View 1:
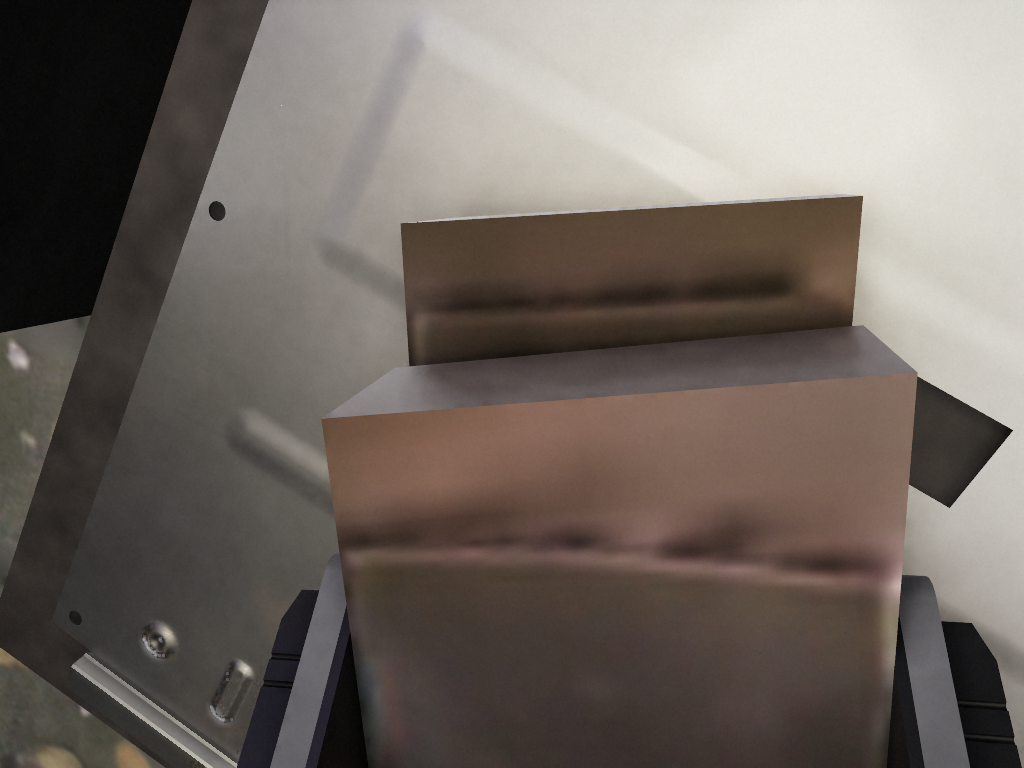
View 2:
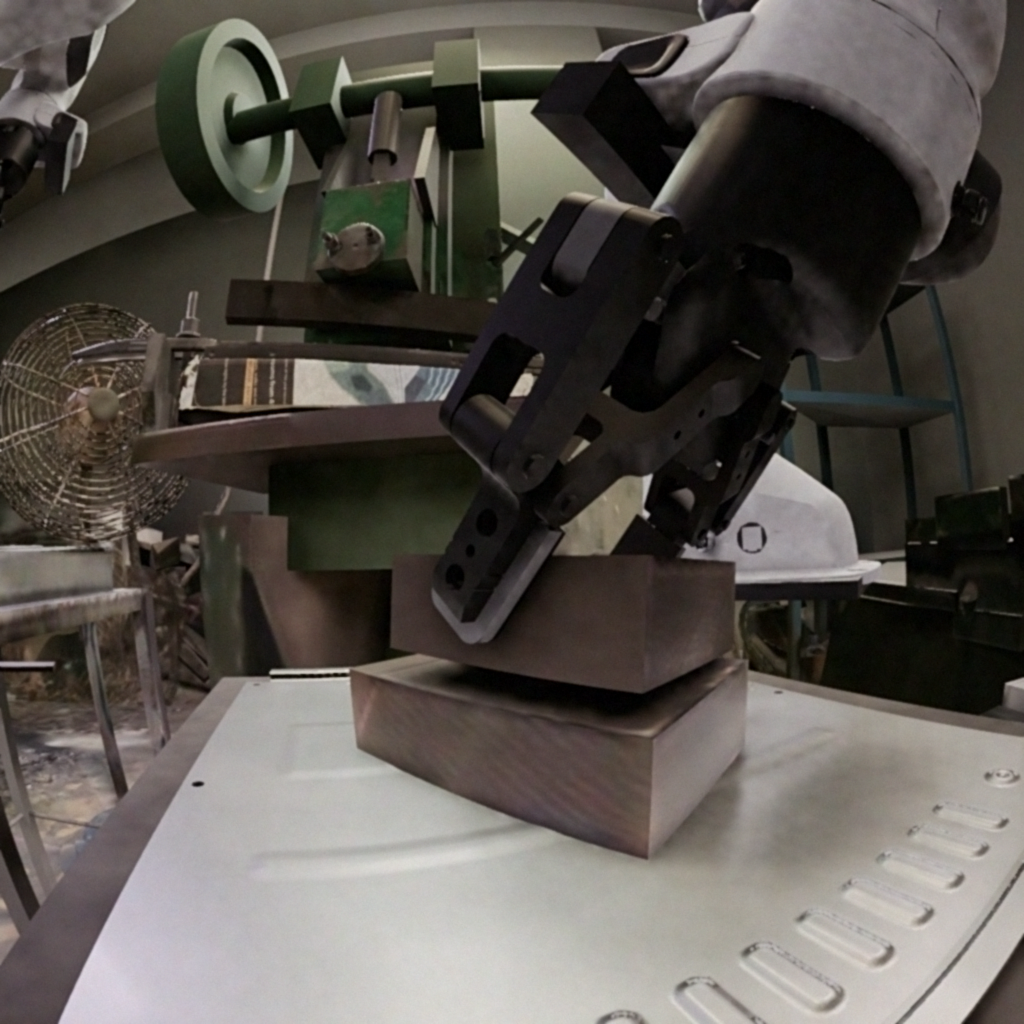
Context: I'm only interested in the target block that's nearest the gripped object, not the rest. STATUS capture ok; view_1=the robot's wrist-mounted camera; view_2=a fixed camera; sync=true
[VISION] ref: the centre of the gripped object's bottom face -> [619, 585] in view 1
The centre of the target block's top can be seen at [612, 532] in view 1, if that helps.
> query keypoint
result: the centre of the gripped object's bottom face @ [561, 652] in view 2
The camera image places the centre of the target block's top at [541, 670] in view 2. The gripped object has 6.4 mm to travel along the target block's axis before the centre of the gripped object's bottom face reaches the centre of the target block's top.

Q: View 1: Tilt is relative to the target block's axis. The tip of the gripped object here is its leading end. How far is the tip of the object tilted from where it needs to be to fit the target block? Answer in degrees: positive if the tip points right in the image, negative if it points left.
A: -5°
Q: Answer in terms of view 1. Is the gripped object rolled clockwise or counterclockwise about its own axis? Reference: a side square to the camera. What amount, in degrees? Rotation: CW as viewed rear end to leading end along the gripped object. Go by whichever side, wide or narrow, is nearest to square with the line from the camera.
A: Counterclockwise, 9 degrees
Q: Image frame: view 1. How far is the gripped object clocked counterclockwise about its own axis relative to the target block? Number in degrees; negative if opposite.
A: 1
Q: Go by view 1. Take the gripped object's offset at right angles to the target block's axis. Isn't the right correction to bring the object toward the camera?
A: Yes
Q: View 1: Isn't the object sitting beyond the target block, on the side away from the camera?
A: Yes
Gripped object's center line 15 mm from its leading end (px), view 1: [612, 631]
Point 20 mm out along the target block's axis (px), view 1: [592, 583]
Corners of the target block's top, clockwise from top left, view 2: [344, 667], [490, 637], [750, 658], [653, 740]
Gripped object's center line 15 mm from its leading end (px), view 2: [563, 606]
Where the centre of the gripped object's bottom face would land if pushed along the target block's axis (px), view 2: [562, 671]
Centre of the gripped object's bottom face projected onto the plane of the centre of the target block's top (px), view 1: [624, 568]
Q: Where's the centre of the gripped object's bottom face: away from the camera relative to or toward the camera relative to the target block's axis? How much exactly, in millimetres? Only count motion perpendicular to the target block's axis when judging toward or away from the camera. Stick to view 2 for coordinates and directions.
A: Toward, 2 mm
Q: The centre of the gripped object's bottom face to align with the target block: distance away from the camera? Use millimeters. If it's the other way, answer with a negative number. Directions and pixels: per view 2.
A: 2
